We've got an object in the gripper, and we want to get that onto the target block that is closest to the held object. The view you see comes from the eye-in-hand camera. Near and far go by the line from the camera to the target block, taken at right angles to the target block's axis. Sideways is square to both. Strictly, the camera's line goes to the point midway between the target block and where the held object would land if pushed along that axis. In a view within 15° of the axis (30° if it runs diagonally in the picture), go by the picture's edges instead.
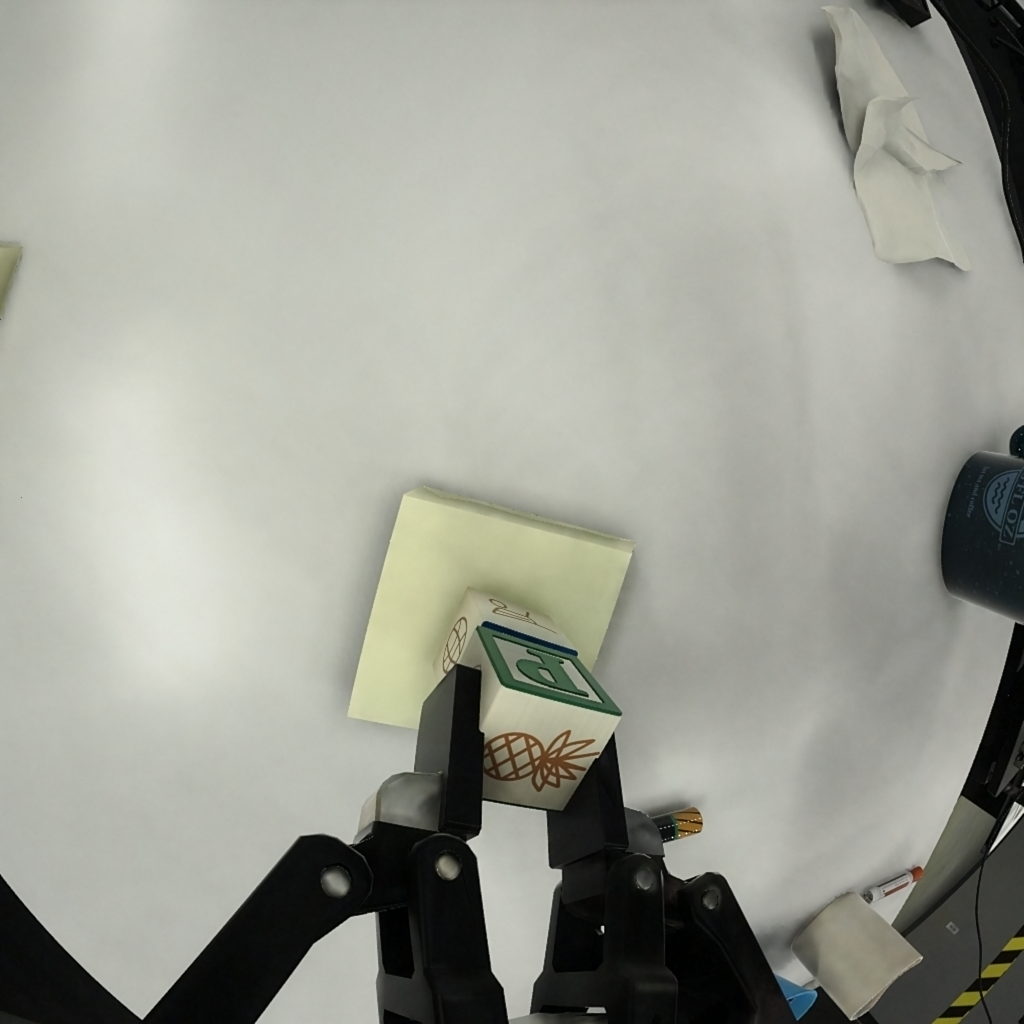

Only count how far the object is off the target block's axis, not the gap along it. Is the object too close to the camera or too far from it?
Too close

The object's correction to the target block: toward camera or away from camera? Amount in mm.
Away from camera, 3.1 mm.

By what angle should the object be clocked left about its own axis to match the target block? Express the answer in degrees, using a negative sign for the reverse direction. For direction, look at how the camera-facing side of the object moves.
0

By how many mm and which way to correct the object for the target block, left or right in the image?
2.2 mm right

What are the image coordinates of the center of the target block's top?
[511, 683]

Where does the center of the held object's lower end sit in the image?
[505, 689]

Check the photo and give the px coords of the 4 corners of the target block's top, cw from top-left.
[484, 620], [580, 651], [535, 737], [441, 713]

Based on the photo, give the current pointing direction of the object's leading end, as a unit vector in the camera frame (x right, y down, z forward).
[-0.24, -0.19, 0.95]

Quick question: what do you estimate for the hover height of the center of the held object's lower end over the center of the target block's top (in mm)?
6.4 mm

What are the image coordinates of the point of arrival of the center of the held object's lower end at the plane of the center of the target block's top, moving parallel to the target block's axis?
[499, 678]

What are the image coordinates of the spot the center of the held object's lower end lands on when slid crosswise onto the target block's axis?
[516, 694]
